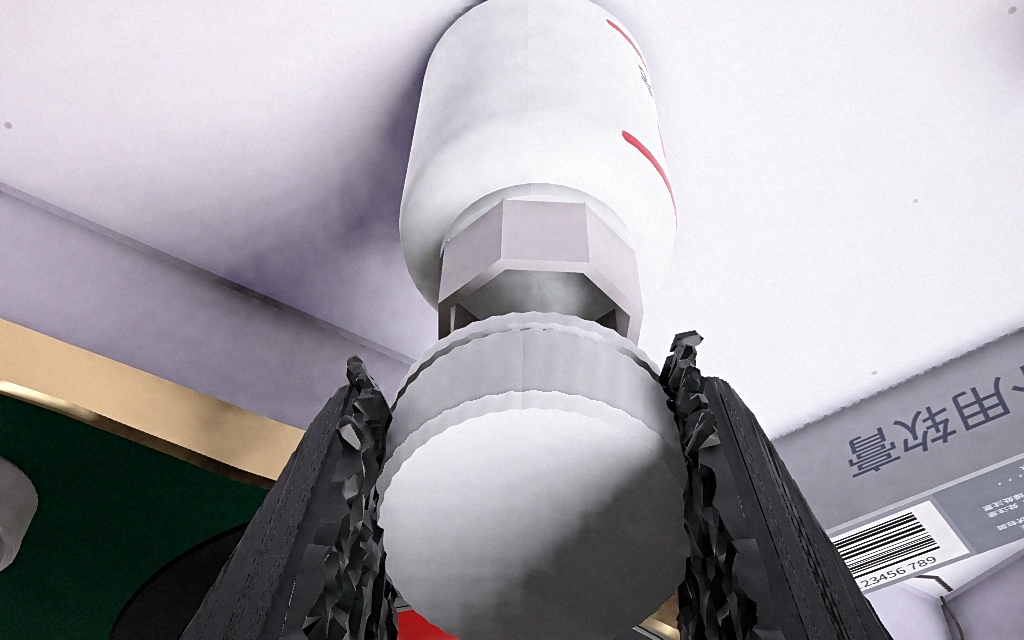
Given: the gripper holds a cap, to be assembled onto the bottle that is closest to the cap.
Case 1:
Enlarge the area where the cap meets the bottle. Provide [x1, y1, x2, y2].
[290, 130, 800, 640]
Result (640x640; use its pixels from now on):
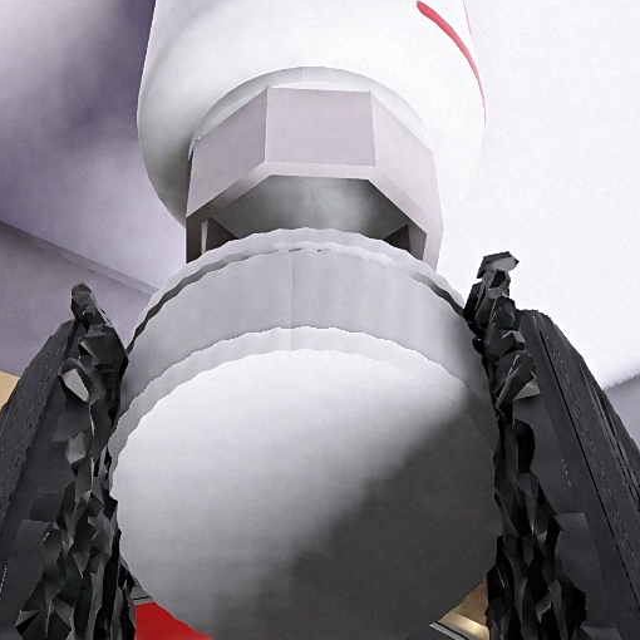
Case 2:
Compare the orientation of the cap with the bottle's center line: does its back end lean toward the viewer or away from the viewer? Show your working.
If it were straight, the cap would be seen about 48° from end-on
It's seen about 35° from end-on
Its back end leans 48 - 35 = 13° toward the viewer, so its leading end points away from the viewer
So: Toward
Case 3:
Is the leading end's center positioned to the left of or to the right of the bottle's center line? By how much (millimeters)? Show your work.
Leading end at (306, 389), bottle at (311, 263)
Gap along the axis ≈ 15.5 mm
Pushed straight on, it lands at (306, 260)
Its miss has a component of 5.1 px to the left
Scale that way ≈ 11.04 px/mm
Offset = 5.1 / 11.04 = 0.5 mm
So: Left, 0.5 mm
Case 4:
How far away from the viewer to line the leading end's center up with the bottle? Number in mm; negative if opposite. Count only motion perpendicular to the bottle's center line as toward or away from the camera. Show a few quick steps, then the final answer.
Leading end at (306, 389), bottle at (311, 263)
Gap along the axis ≈ 15.5 mm
Pushed straight on, it lands at (306, 260)
Its miss has a component of 3.1 px toward the viewer
Scale that way ≈ 8.16 px/mm
Offset = 3.1 / 8.16 = 0.4 mm
So: 0.4
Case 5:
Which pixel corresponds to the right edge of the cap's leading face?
(493, 389)
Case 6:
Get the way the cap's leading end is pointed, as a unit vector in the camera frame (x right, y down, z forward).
[0.02, -0.46, 0.89]
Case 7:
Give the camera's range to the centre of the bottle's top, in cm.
10.8 cm
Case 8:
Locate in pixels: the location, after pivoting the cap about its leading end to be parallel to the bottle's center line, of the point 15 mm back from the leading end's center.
(307, 548)
